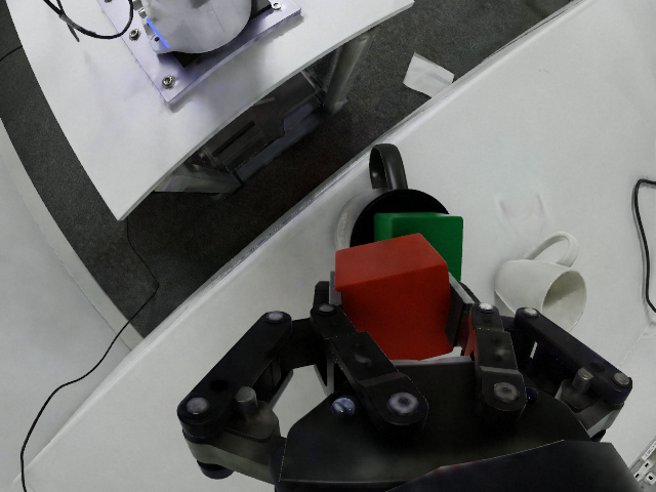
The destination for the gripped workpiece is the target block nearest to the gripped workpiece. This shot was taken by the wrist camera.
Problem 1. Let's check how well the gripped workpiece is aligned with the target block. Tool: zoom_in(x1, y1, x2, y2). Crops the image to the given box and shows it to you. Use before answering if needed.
zoom_in(200, 140, 510, 450)
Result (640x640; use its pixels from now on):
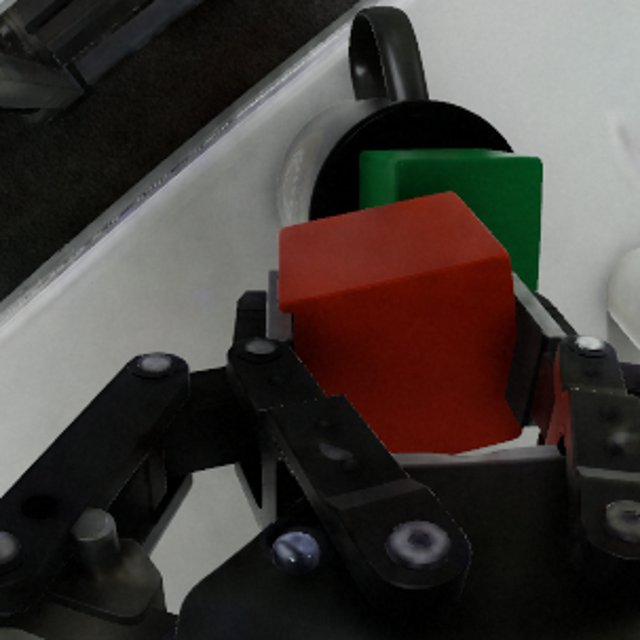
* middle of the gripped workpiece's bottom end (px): (381, 288)
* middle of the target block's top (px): (473, 238)
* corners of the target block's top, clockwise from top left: (396, 160), (545, 157), (538, 309), (395, 322)
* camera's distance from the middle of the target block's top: 21.1 cm
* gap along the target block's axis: 10.5 mm
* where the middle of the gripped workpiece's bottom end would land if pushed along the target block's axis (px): (372, 278)
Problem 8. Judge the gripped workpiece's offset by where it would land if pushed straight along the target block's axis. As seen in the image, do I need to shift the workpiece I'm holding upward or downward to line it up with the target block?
upward
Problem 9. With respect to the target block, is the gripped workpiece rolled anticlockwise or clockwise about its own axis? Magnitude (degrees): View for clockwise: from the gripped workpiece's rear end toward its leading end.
12° anticlockwise
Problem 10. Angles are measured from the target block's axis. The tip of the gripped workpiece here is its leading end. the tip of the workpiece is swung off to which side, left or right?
right
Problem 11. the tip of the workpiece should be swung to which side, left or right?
left
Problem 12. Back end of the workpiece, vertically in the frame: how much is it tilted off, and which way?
9°, down
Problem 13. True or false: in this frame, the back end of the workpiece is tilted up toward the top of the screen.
False
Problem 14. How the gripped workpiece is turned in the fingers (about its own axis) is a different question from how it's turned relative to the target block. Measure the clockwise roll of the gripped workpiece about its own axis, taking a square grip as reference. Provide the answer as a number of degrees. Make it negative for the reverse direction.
-14
